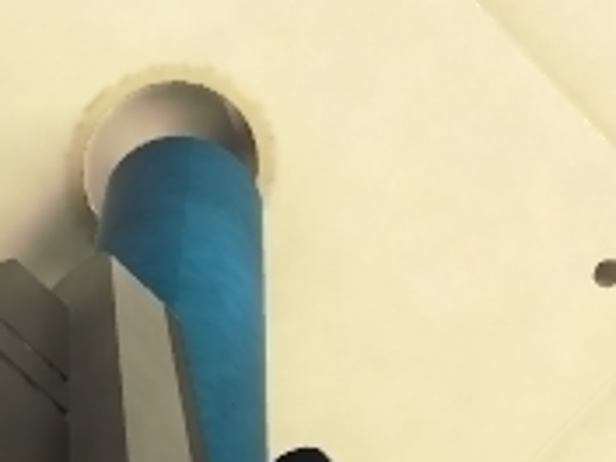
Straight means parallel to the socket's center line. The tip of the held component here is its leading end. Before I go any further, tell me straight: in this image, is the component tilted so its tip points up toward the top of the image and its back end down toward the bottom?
Yes

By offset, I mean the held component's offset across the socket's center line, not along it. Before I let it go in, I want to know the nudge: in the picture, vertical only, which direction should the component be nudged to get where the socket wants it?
Up

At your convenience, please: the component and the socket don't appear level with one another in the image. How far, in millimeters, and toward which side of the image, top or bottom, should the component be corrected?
Toward the top, 2.3 mm

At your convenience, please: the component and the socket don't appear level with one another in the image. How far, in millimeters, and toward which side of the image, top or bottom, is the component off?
Toward the bottom, 2.3 mm

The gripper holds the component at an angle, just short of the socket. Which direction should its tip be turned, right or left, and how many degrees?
Left, 16 degrees

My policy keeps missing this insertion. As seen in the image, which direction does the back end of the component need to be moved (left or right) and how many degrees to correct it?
Right, 16 degrees
